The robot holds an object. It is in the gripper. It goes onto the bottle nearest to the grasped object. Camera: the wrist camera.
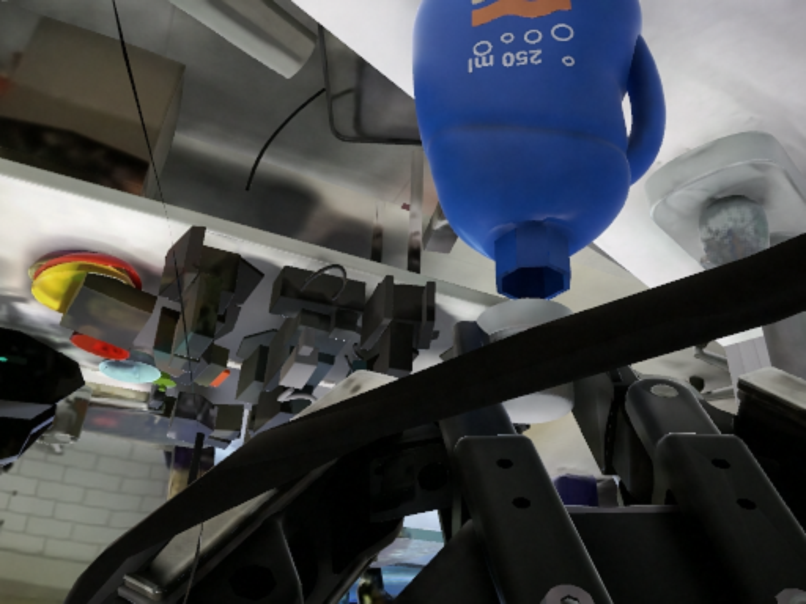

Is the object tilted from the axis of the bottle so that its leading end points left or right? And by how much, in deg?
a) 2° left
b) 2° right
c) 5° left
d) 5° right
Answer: a

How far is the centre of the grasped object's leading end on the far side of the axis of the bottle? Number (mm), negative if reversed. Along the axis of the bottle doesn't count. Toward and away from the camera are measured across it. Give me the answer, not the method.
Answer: 1.9

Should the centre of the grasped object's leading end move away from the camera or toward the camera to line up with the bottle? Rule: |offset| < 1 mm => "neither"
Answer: Toward
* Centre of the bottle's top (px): (533, 283)
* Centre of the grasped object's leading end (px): (525, 322)
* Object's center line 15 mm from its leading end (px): (530, 377)
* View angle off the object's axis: 61°
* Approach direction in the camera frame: [0.04, -0.87, 0.49]
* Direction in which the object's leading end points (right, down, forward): [0.01, -0.86, 0.51]
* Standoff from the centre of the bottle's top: 10.1 mm
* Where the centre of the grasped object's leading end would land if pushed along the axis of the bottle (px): (523, 288)
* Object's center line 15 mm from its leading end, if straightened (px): (528, 377)
